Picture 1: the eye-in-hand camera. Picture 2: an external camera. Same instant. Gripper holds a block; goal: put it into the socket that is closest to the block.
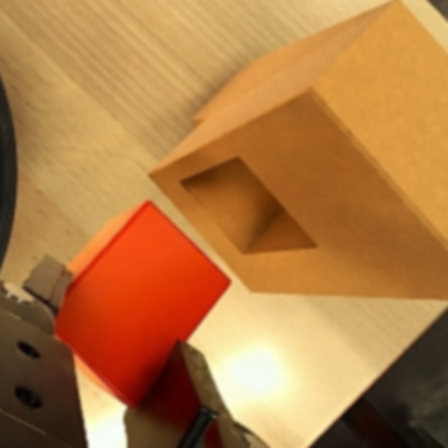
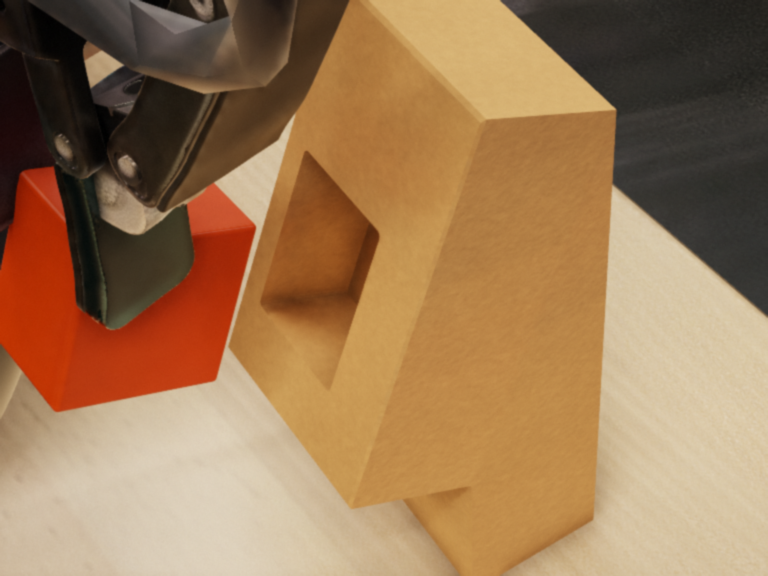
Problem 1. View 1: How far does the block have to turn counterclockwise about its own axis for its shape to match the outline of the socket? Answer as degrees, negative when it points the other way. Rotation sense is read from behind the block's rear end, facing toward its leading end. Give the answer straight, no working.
-2

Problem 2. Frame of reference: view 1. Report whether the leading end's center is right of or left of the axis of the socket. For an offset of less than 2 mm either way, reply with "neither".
Left

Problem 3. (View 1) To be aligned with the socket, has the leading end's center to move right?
Yes

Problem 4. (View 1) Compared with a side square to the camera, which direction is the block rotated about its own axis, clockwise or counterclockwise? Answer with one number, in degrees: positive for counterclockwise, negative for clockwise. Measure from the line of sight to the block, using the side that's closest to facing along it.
-11

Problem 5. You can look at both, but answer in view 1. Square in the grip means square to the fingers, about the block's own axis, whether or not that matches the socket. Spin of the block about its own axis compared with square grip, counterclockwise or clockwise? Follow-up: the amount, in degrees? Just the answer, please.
Clockwise, 3°

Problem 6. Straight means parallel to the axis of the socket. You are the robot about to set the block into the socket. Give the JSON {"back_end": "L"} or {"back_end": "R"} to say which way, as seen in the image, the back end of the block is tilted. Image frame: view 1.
{"back_end": "R"}

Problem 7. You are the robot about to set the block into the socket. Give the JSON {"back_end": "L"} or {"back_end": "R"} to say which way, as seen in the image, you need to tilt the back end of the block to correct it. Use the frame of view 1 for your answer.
{"back_end": "L"}

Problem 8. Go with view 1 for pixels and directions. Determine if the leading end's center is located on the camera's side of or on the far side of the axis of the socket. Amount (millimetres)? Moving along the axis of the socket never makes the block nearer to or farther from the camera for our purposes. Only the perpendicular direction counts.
0 mm

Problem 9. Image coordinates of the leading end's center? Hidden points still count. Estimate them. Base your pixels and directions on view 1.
[165, 246]

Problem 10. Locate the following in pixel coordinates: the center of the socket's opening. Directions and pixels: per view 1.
[240, 211]

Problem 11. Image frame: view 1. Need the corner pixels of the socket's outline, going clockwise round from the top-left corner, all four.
[178, 181], [238, 155], [319, 247], [242, 254]

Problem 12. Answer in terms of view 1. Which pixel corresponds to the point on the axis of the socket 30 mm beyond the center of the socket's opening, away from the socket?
[166, 289]

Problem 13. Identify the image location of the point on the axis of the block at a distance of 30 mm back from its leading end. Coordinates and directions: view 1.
[88, 336]

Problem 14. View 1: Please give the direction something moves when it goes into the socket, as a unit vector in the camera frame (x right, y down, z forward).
[0.70, -0.62, 0.34]

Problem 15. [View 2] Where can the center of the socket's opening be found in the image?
[317, 271]

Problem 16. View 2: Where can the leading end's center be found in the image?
[201, 266]

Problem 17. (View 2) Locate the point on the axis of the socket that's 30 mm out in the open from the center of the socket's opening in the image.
[183, 286]

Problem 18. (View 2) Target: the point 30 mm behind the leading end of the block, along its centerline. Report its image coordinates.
[65, 287]

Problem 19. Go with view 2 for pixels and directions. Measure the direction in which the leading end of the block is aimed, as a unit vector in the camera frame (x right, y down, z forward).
[0.78, -0.14, 0.60]

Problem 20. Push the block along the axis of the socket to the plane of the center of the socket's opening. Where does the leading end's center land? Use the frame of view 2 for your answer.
[297, 255]

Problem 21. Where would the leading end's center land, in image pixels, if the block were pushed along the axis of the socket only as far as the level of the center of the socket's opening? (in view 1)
[219, 191]

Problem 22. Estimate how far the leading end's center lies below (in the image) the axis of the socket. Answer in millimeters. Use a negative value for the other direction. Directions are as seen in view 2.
-4

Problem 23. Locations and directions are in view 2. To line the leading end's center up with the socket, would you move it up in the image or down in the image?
Down
